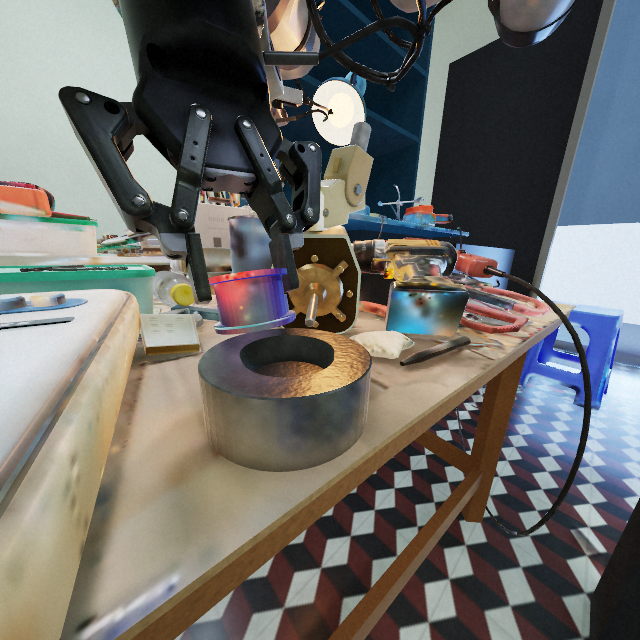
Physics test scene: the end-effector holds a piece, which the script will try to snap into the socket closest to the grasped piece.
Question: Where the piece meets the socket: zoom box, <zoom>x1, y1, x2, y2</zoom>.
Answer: <zoom>130, 180, 380, 430</zoom>
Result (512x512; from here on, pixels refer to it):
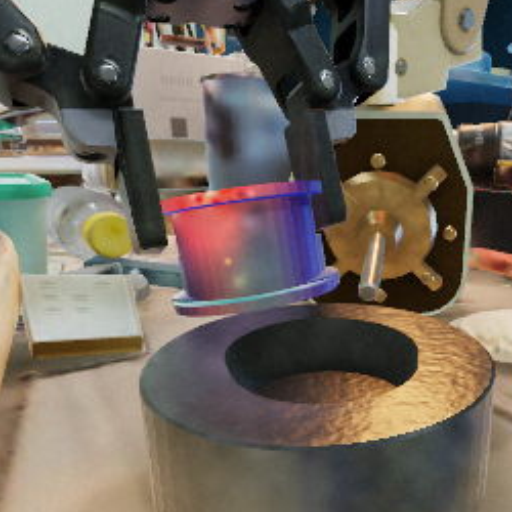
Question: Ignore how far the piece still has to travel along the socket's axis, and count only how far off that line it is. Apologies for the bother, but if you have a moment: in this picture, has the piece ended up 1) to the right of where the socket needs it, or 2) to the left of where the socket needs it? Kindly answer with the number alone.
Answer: 2
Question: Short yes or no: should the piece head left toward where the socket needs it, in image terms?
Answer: No
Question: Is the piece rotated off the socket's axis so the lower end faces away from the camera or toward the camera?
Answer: Toward
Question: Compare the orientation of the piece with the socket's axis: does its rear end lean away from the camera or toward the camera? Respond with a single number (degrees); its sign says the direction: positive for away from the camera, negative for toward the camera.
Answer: 8
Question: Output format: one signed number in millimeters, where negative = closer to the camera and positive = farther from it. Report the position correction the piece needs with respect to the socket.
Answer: -30.0
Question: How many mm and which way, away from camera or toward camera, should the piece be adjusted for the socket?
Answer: 30.0 mm toward the camera.
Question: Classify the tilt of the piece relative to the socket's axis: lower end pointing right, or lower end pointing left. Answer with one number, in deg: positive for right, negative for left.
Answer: 9
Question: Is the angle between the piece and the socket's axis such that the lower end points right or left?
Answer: Right
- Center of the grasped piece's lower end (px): [260, 296]
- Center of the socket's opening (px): [324, 352]
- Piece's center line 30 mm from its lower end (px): [242, 205]
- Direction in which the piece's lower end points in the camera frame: [0.15, 0.98, 0.15]
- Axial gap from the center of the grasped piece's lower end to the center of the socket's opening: 8.4 mm
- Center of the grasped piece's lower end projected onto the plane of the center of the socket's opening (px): [261, 320]
